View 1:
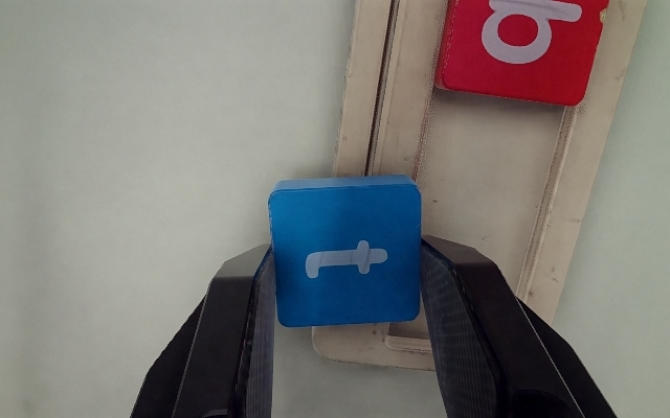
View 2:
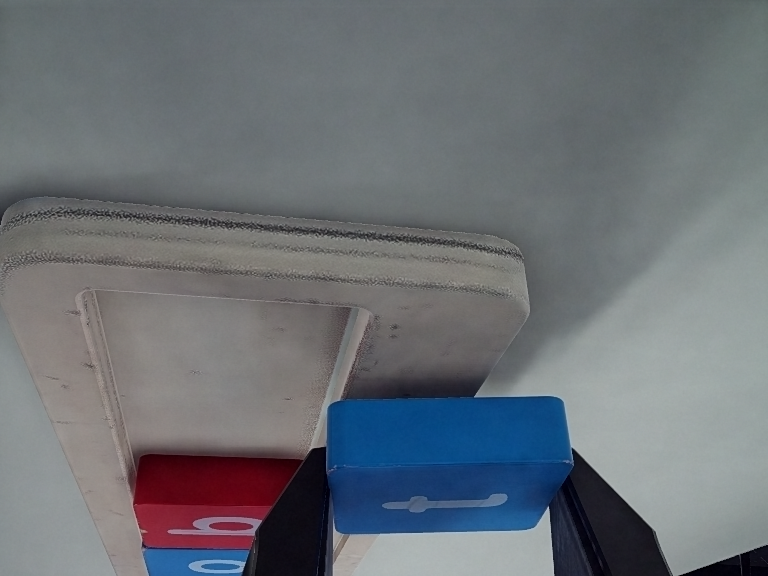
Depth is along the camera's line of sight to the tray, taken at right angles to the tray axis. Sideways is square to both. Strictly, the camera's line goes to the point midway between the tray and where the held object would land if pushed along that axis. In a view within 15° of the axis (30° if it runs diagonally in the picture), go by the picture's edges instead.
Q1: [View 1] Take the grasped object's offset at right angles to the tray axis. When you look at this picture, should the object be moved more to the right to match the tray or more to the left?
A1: right

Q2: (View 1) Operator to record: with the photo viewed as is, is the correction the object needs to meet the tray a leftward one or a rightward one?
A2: Rightward

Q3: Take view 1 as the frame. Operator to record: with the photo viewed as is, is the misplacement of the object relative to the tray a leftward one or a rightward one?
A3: Leftward

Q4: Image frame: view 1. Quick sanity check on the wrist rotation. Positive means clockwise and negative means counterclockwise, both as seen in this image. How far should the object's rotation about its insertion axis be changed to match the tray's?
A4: 10°

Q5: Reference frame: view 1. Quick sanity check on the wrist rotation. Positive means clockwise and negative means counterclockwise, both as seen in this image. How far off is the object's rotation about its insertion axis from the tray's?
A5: -10°
